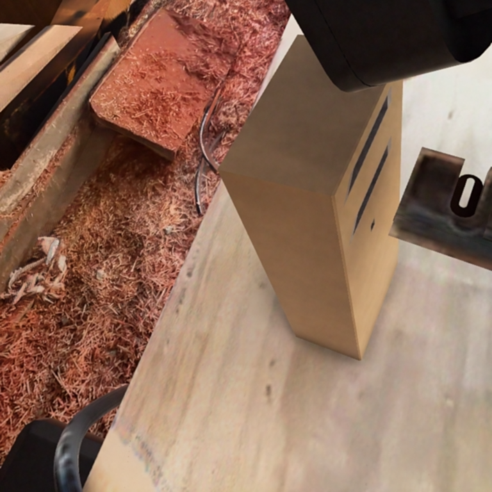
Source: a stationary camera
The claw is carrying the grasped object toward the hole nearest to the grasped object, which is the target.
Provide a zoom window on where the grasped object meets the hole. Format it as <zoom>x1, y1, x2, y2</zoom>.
<zoom>242, 60, 492, 310</zoom>
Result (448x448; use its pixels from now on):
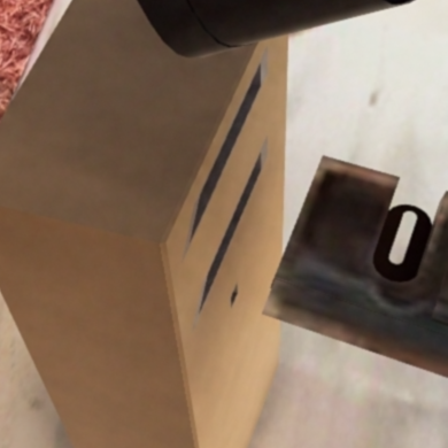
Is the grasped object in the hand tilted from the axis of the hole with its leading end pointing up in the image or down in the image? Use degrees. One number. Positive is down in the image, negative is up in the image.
-6
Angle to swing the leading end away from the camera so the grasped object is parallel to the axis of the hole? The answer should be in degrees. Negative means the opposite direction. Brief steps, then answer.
If it were straight, the grasped object would be seen about 81° from end-on
It's seen about 89° from end-on
Its rear end leans 89 - 81 = 8° away from the camera, so its leading end points towards the camera
Final answer: 8
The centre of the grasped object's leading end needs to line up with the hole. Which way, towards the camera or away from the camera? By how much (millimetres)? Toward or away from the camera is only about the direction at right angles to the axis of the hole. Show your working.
Leading end at (292, 231), hole at (230, 231)
Gap along the axis ≈ 8.8 mm
Pushed straight in, it lands at (230, 218)
Its miss has a component of 3.7 px towards the camera
Scale that way ≈ 1.56 px/mm
Offset = 3.7 / 1.56 = 2.4 mm
Final answer: away, 2.4 mm
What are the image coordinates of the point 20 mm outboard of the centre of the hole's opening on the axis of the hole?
(374, 262)
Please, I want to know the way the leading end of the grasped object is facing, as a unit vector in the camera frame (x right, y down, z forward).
[-0.90, -0.35, 0.27]
